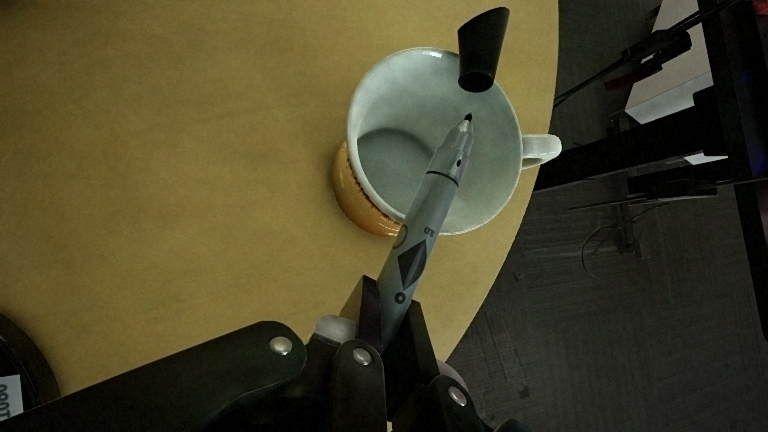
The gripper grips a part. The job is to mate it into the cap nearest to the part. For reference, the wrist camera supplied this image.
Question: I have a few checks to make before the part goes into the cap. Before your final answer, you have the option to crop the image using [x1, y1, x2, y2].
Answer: [430, 20, 560, 150]
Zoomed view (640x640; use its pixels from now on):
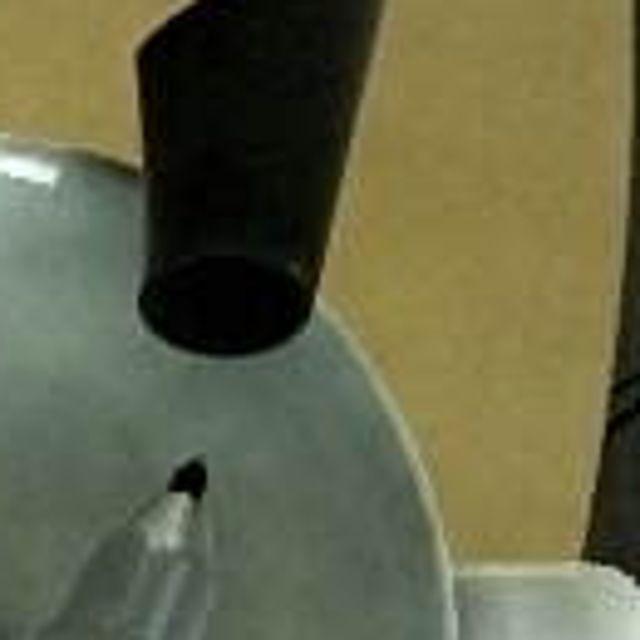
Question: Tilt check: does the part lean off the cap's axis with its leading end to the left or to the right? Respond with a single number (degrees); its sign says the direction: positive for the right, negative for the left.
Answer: +10
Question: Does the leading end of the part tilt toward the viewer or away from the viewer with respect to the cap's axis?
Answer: Away
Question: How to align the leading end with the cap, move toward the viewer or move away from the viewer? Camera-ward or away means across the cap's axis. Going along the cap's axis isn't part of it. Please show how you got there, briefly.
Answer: Leading end at x=202, y=452, cap at x=223, y=306
Gap along the axis ≈ 16.3 mm
Pushed straight in, it lands at x=236, y=294
Its miss has a component of 13.4 px toward the viewer
Scale that way ≈ 7.25 px/mm
Offset = 13.4 / 7.25 = 1.8 mm
Answer: Away
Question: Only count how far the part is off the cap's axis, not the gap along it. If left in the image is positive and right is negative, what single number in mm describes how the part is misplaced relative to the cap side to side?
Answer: -0.9 mm
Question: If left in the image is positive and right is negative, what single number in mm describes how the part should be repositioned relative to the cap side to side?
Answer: +0.9 mm
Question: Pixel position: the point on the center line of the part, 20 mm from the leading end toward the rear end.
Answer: x=124, y=632
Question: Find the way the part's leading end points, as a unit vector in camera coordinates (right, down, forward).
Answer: [0.42, -0.88, 0.22]
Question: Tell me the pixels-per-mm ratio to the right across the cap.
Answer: 10.9
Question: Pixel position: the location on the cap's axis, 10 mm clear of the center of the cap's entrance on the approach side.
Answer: x=203, y=401
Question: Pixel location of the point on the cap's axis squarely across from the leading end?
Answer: x=190, y=461
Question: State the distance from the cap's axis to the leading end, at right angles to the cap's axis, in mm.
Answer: 2.1 mm
